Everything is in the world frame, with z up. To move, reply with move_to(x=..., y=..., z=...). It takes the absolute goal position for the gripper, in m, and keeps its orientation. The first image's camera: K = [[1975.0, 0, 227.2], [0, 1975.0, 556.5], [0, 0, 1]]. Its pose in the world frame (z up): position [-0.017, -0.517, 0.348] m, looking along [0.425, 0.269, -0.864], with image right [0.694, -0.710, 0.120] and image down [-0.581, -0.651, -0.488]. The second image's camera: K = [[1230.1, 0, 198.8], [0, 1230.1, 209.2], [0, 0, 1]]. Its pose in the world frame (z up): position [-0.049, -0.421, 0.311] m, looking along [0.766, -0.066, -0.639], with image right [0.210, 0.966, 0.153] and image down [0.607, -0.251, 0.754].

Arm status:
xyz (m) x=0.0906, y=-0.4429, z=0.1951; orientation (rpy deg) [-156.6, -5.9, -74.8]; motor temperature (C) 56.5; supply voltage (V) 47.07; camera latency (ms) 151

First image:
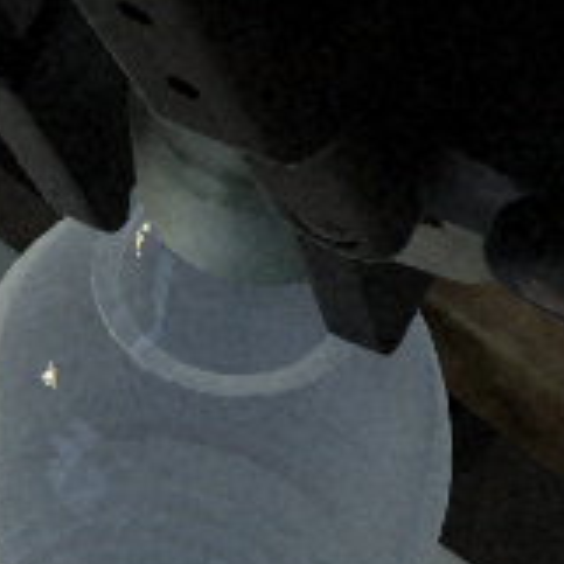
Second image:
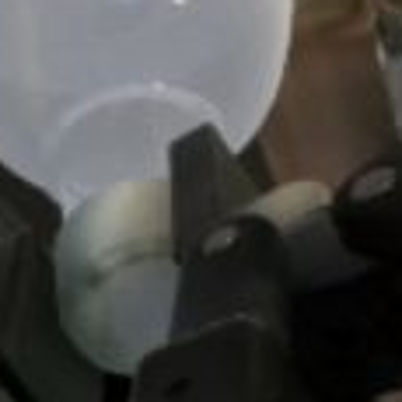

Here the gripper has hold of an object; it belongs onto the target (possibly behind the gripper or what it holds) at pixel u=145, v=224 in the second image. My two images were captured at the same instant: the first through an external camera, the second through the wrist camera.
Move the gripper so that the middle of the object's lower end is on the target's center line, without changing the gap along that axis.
move_to(x=0.0887, y=-0.4421, z=0.1951)
